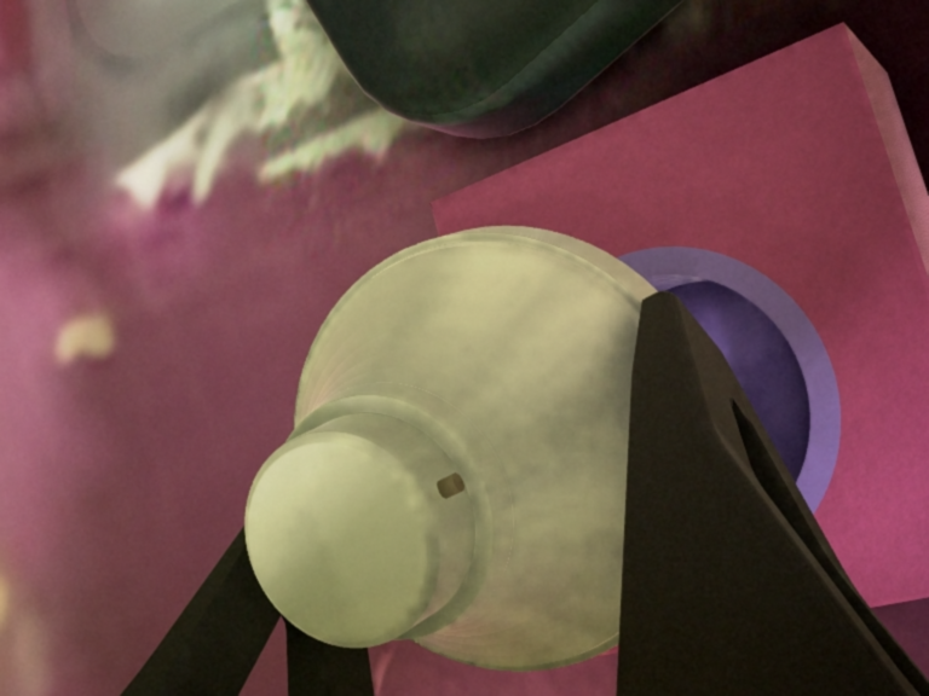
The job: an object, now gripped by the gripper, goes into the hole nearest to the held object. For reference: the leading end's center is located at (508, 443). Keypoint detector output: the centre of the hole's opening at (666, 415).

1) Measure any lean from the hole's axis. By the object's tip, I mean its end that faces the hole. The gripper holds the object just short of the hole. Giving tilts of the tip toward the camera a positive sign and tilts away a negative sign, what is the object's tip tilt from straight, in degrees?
-5°
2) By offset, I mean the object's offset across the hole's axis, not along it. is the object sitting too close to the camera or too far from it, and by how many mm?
too close to the camera, 12 mm
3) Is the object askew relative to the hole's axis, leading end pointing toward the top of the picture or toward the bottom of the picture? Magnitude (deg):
Up, 8°
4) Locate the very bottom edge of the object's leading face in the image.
(555, 651)
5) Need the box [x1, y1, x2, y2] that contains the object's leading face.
[320, 225, 727, 651]
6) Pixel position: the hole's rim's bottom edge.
(691, 556)
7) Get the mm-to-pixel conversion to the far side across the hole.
4.5
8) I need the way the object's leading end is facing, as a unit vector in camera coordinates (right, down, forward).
[0.40, -0.13, 0.91]
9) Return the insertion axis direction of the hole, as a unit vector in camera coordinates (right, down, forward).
[0.50, 0.00, 0.86]
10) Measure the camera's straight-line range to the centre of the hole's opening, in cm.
24.3 cm
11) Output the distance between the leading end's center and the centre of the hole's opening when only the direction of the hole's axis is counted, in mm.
93 mm
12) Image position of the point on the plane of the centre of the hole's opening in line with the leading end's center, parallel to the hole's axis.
(718, 408)
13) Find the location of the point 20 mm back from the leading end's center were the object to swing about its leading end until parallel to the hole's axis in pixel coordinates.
(430, 456)
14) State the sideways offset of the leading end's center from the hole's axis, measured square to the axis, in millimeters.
12 mm
